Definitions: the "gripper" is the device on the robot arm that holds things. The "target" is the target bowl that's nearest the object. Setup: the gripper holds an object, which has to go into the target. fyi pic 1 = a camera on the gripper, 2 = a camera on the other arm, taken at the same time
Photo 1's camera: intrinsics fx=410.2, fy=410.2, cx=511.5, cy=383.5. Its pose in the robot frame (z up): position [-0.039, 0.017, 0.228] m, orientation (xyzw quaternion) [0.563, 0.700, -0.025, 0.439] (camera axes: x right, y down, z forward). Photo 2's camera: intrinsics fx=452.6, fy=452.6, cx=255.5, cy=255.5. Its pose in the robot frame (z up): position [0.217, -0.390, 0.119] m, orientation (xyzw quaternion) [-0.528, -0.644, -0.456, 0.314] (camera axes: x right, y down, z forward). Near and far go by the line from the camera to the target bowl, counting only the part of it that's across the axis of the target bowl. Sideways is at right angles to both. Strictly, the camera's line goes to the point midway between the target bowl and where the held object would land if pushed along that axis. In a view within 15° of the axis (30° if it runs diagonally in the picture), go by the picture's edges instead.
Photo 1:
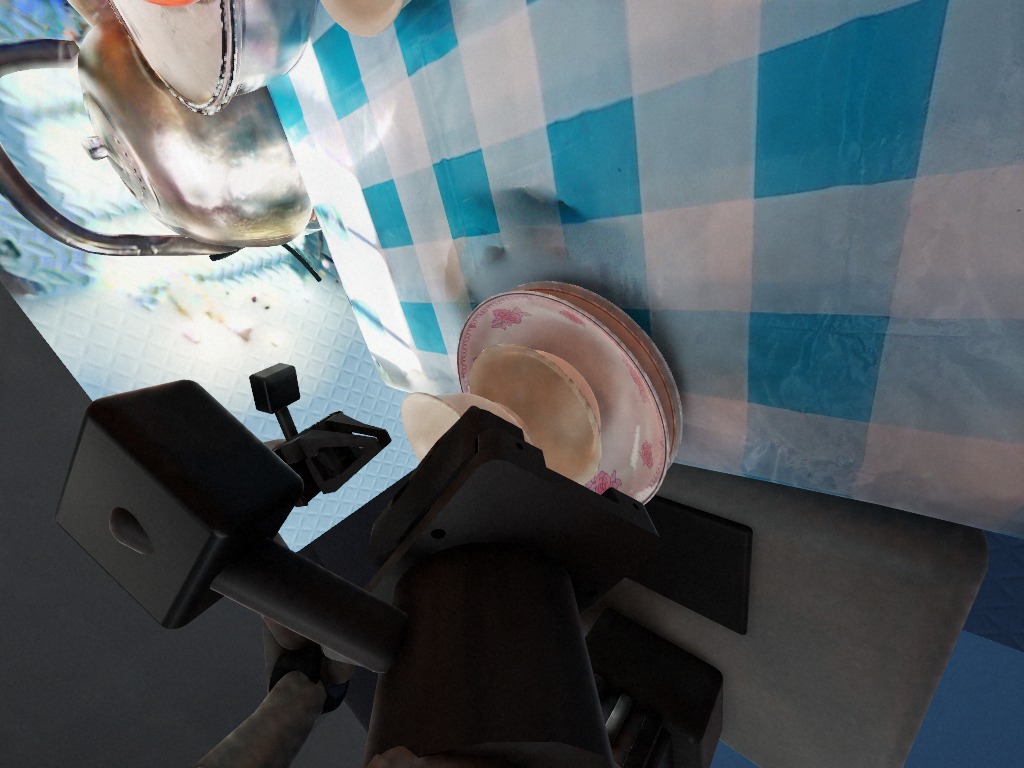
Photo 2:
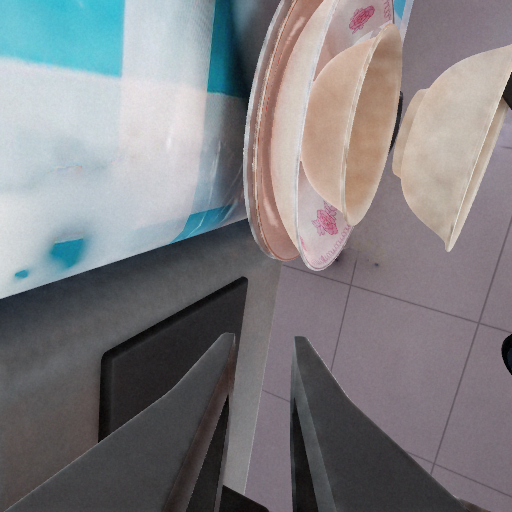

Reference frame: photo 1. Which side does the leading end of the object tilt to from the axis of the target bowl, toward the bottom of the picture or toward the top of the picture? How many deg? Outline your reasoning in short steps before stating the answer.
Leading end at (508, 432)
10 mm back along its center line: (498, 441)
If it were straight, that would be at (498, 440)
The difference has a component of 0.3 px toward the bottom of the picture
At about 1.54 px/mm, that's 0.3 / 1.54 = 0.2 mm
Its tail end leans asin(0.2 / 10) = 1° that way, so its leading end points toward the top of the picture
Final answer: 1° up
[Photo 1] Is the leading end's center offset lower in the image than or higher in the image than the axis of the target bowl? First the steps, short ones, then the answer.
Leading end at (508, 432), target bowl at (528, 419)
Gap along the axis ≈ 19.2 mm
Pushed straight in, it lands at (526, 418)
Its miss has a component of 2.4 px toward the top of the picture
Scale that way ≈ 1.45 px/mm
Offset = 2.4 / 1.45 = 1.7 mm
Final answer: higher
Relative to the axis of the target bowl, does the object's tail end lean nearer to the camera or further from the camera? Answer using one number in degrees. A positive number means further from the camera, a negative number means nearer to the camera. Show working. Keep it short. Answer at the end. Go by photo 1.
If it were straight, the object would be seen about 57° from end-on
It's seen about 62° from end-on
Its tail end leans 62 - 57 = 5° further from the camera, so its leading end points nearer to the camera
Final answer: 5
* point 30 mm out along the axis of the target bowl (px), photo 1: (499, 443)
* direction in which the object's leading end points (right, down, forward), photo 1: [0.67, -0.51, 0.54]
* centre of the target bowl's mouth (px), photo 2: (375, 130)
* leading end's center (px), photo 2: (408, 133)
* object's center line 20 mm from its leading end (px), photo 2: (443, 141)
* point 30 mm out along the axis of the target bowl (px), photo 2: (427, 138)
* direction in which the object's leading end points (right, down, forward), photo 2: [-0.85, -0.33, 0.41]
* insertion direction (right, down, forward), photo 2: [-0.89, -0.26, 0.39]
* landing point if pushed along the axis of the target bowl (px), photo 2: (375, 128)
